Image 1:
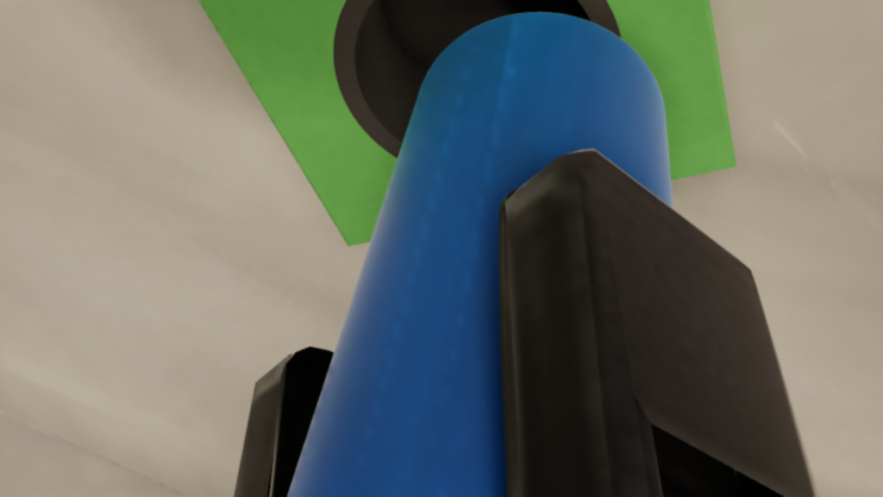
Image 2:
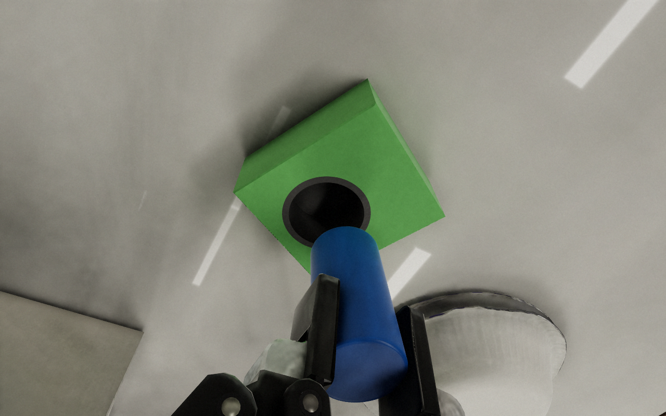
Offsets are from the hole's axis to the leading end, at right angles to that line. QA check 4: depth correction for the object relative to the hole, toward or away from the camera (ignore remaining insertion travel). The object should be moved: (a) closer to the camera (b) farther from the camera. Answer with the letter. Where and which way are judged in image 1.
b
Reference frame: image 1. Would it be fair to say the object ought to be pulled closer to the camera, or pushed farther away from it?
pushed
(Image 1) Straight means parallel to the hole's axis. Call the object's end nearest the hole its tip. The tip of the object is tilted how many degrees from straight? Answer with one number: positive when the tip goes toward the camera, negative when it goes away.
-2°
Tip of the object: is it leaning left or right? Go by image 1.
Right.
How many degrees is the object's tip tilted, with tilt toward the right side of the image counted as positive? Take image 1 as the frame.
3°
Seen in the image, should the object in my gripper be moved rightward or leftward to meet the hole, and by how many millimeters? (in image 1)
Leftward, 8.6 mm
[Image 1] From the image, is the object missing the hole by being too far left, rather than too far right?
No
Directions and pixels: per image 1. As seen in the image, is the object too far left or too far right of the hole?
Too far right
